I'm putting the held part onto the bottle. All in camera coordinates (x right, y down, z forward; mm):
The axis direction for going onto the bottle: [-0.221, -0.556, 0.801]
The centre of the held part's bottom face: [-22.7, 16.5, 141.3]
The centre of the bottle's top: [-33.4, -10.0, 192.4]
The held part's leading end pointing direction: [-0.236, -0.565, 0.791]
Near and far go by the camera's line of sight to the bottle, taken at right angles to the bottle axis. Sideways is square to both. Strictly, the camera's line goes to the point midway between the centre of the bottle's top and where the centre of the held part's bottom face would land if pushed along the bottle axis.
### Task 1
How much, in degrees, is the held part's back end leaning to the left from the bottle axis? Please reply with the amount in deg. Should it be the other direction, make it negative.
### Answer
-1
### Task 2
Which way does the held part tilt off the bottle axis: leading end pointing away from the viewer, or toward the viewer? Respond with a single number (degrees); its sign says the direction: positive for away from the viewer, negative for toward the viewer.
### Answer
-1
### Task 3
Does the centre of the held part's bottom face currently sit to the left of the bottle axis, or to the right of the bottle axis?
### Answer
left
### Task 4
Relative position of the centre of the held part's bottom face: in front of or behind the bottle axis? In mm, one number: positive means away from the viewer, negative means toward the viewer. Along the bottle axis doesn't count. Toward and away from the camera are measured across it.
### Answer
-7.5
